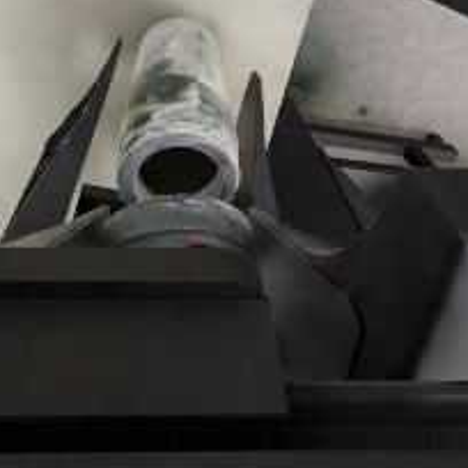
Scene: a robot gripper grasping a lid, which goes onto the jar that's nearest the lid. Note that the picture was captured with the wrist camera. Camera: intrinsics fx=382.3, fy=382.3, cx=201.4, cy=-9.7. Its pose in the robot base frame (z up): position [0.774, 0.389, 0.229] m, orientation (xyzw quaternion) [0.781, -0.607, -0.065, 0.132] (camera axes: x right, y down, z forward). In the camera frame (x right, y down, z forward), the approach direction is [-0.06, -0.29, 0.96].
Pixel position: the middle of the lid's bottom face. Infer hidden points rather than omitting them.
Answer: (176, 239)
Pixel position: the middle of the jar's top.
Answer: (178, 183)
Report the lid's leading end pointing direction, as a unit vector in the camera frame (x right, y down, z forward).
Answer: [-0.06, -0.51, 0.86]
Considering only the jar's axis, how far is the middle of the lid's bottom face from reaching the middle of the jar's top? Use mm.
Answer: 15 mm
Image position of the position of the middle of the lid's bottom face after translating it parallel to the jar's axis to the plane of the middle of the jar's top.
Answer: (176, 203)
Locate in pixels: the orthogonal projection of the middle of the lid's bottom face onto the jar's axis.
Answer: (178, 218)
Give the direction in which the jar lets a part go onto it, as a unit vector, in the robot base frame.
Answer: [0.00, 0.00, -1.00]
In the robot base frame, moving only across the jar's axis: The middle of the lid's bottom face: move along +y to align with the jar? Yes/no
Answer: Yes
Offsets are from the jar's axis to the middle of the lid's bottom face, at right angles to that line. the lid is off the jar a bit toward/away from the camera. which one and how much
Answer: away, 9 mm
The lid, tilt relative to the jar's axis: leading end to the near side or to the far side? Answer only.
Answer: Near side
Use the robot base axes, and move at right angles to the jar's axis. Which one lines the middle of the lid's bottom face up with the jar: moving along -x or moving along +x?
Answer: +x
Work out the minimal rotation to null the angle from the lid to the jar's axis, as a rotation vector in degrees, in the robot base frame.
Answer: [-4, 13, 0]
